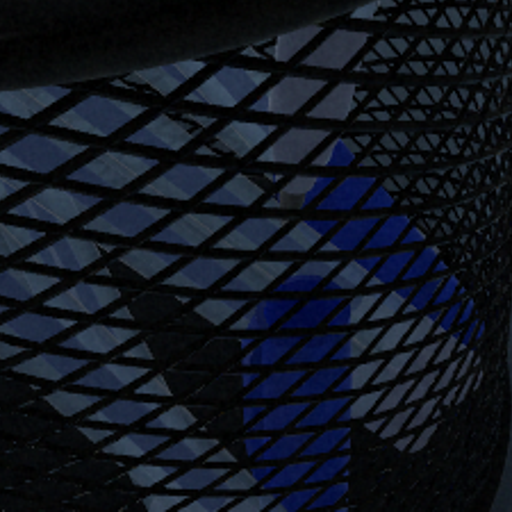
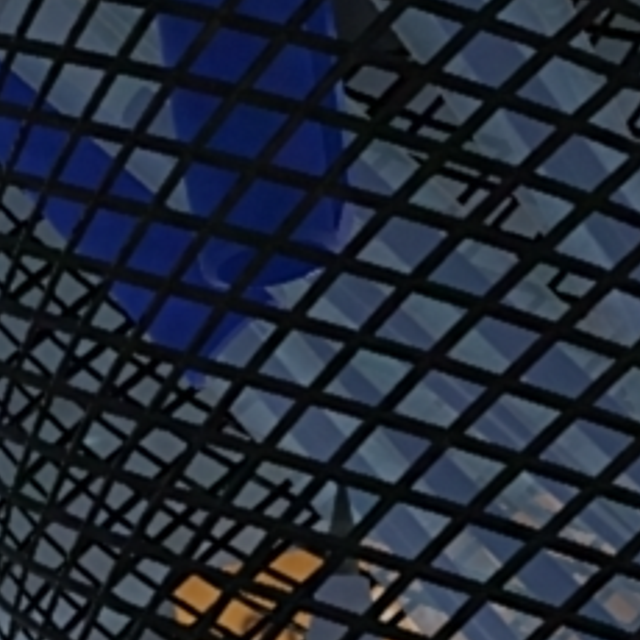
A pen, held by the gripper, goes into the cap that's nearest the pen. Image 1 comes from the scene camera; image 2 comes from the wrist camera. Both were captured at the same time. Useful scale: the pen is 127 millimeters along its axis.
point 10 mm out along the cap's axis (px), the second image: (301, 418)
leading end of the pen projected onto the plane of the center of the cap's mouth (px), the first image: (290, 352)

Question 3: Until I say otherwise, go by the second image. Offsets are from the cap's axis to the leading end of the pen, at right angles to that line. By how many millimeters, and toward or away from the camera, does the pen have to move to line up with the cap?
5 mm away from the camera.
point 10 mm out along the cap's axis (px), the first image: (300, 237)
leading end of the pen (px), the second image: (341, 484)

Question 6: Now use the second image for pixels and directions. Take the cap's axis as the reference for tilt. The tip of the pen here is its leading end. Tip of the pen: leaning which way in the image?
Right

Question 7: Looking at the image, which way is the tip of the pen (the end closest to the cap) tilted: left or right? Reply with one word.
right
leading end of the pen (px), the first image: (285, 232)
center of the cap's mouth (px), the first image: (303, 309)
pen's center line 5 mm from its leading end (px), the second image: (342, 565)
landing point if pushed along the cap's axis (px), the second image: (296, 229)

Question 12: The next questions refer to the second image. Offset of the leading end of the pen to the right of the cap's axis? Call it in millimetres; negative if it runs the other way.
2

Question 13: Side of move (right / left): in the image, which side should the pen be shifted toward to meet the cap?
Left
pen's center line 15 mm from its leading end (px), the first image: (310, 97)
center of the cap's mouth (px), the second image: (273, 263)

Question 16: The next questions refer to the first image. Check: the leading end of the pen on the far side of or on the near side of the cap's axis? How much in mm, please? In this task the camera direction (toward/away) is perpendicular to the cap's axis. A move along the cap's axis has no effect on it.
near side, 5 mm

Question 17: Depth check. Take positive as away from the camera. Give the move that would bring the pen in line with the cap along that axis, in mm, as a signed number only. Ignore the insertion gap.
+5

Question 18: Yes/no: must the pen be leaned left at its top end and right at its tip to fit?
yes

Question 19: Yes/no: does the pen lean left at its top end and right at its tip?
no
